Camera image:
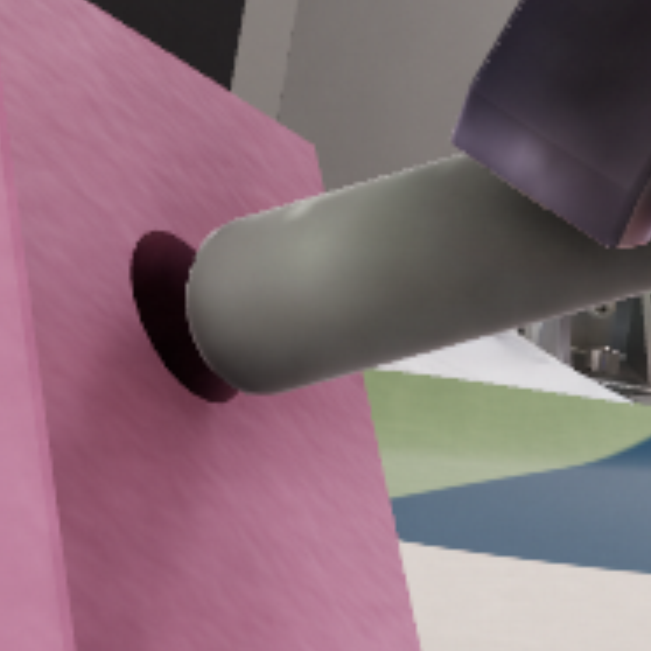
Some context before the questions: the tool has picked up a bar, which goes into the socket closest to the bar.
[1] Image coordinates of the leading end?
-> (211, 319)

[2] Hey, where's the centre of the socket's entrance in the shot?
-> (189, 316)

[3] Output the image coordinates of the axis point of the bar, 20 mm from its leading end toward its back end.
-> (412, 262)

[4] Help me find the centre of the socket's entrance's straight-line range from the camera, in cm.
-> 22.0 cm

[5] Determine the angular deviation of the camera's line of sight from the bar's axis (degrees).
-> 57

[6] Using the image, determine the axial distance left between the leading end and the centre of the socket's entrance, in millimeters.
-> 3.2

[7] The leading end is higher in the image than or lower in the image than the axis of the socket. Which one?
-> lower

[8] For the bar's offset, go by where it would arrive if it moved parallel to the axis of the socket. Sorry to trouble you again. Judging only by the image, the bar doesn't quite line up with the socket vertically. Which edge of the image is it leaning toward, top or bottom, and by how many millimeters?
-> Bottom, 1.1 mm

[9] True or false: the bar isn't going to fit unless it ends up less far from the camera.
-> False

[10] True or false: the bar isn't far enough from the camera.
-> True

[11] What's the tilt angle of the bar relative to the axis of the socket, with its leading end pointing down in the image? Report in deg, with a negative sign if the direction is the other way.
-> -9

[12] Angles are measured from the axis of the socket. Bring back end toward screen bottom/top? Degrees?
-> Toward screen top, 9°

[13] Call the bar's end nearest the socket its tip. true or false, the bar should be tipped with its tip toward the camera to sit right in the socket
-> true

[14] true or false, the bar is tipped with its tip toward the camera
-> false

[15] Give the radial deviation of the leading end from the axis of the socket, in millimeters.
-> 3.4
